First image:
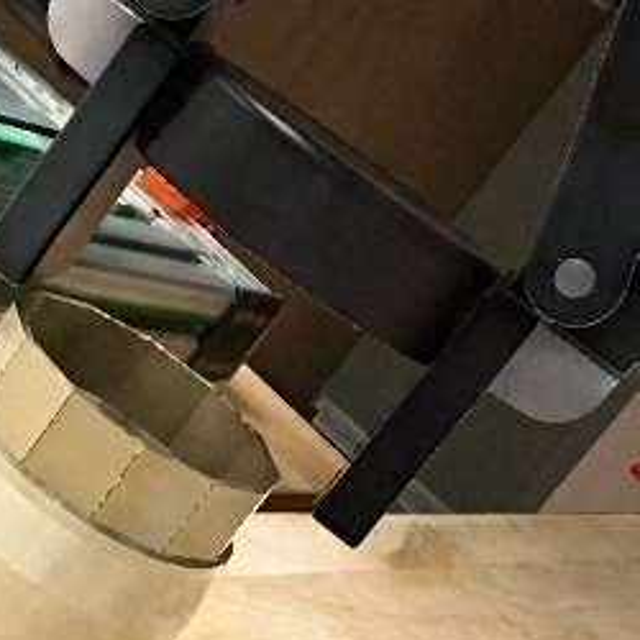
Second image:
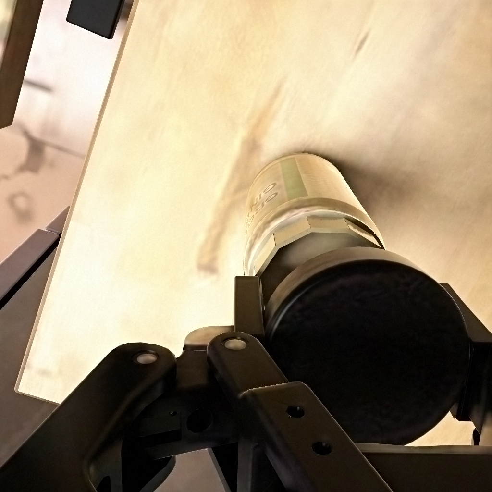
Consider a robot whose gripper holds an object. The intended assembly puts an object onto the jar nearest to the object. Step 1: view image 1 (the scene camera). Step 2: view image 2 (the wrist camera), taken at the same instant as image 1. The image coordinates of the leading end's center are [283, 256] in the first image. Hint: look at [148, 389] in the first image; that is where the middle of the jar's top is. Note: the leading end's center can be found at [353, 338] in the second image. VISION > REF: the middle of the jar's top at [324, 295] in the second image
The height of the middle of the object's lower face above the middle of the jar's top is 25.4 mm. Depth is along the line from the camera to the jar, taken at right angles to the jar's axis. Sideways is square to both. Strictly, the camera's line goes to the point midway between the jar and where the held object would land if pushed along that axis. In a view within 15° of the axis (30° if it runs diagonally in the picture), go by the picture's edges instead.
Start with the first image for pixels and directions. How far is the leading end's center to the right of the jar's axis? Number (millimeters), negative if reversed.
4
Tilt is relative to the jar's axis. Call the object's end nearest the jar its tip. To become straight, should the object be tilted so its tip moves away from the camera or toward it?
It should be tilted so its tip moves away from the camera.
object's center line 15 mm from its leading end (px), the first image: [355, 161]
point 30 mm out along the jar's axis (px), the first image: [280, 208]
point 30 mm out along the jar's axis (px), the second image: [341, 345]
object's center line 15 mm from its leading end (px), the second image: [366, 363]
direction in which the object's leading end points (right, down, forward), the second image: [-0.02, -0.21, 0.98]
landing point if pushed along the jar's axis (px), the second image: [337, 296]
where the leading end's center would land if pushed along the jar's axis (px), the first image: [170, 408]
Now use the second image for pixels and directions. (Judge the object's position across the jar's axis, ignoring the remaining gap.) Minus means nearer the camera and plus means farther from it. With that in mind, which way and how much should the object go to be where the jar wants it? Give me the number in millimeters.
-2 mm
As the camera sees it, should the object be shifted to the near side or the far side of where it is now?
the near side
